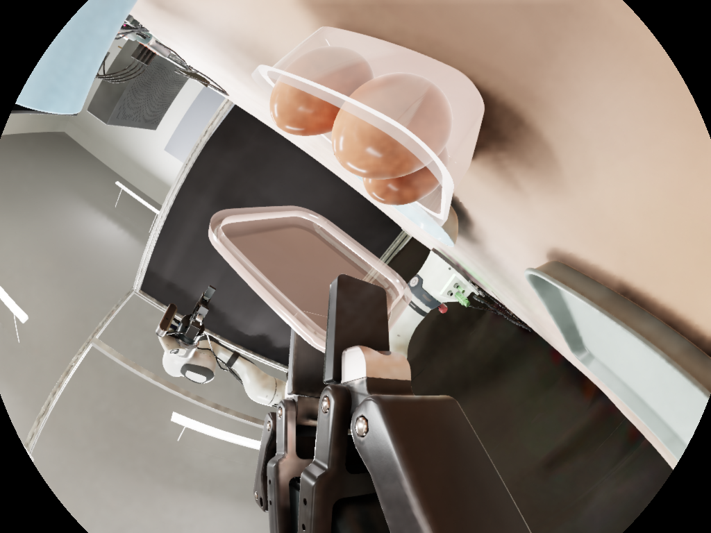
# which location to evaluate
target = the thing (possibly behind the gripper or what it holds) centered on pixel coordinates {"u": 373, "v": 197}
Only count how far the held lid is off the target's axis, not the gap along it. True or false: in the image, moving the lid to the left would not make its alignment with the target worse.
False

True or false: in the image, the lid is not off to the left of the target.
False

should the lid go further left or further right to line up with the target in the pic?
further right

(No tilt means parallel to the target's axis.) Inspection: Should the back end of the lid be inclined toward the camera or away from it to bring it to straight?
The back end should be inclined 13° toward the camera.

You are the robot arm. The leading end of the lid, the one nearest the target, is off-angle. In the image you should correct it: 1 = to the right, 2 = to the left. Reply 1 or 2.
1

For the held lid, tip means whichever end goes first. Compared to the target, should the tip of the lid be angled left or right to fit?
Right.

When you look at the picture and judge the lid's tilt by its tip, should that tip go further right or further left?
The tip should go further right.
